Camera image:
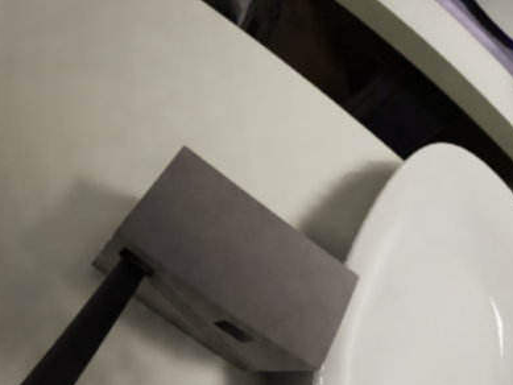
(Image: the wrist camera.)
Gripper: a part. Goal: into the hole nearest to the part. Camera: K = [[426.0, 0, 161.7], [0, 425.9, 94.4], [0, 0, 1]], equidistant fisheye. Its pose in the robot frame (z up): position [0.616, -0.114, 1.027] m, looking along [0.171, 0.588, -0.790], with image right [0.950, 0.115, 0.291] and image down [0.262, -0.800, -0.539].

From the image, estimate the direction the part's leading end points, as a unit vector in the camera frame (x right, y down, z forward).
[0.39, -0.35, 0.85]
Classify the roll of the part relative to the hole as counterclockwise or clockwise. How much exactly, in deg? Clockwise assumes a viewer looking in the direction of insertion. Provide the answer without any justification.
counterclockwise, 5 deg
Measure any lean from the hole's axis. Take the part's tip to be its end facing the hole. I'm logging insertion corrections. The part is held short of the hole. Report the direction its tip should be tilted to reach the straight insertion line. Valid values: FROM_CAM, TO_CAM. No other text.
TO_CAM
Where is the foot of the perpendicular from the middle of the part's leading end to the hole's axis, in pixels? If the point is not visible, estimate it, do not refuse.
(131,271)
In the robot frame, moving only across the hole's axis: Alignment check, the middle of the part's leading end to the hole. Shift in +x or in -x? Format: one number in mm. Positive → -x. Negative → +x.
-0.5
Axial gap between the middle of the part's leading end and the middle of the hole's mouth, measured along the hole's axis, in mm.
3.3 mm
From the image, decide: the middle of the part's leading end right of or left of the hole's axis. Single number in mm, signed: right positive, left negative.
-0.4
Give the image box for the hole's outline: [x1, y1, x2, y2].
[117, 246, 159, 278]
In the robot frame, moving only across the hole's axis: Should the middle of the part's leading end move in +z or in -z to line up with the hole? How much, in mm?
-z, 1.9 mm
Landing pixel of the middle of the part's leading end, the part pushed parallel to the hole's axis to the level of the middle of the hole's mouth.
(137,260)
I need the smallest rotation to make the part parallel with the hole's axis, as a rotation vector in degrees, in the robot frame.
[19, -10, 0]
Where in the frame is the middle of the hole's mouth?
(137,263)
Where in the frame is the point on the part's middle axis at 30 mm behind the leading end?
(78,343)
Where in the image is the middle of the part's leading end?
(131,269)
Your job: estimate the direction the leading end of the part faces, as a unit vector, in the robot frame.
[0.43, 0.83, -0.36]
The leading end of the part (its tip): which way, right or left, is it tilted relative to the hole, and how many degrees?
Left, 2°
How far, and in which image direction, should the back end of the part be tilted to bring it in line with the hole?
2° to the left
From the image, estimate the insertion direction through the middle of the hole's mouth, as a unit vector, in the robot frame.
[0.47, 0.89, 0.00]
